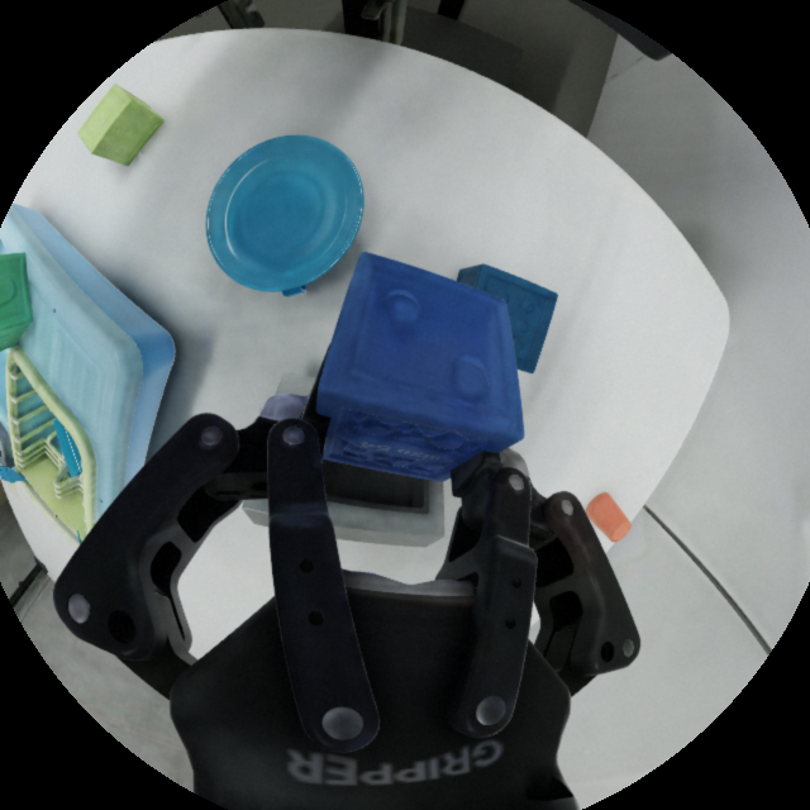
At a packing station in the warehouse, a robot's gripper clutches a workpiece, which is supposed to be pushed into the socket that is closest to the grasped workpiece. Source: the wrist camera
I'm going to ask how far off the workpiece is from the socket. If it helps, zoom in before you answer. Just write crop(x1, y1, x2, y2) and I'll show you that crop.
crop(260, 240, 560, 540)
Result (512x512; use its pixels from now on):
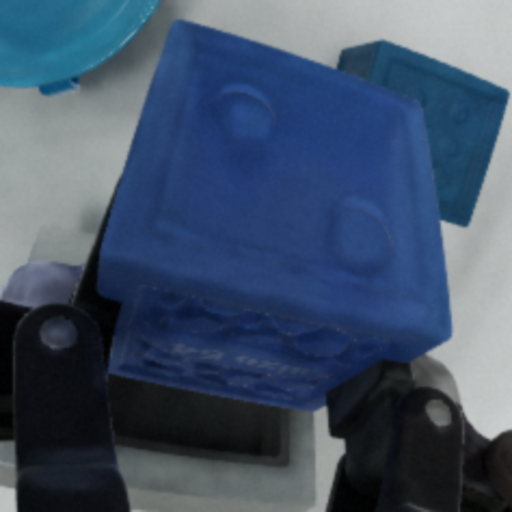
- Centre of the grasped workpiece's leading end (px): (219, 290)
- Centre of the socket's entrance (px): (195, 363)
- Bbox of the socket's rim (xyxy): [94, 277, 280, 457]
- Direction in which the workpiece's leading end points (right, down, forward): [-0.31, 0.43, 0.85]
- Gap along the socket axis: 4.04 cm
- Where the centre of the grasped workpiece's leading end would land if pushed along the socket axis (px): (192, 364)
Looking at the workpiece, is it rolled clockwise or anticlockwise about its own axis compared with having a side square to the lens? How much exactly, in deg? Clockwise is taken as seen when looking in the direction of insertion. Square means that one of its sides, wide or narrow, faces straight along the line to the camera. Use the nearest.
Anticlockwise, 22°
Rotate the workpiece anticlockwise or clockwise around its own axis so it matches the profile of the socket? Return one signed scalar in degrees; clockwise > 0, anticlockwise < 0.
-1
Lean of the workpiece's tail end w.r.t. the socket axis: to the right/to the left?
Right
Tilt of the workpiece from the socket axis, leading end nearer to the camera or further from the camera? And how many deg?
Further, 8°
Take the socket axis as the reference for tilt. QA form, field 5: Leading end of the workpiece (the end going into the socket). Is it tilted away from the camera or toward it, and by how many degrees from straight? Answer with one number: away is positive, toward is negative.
8°
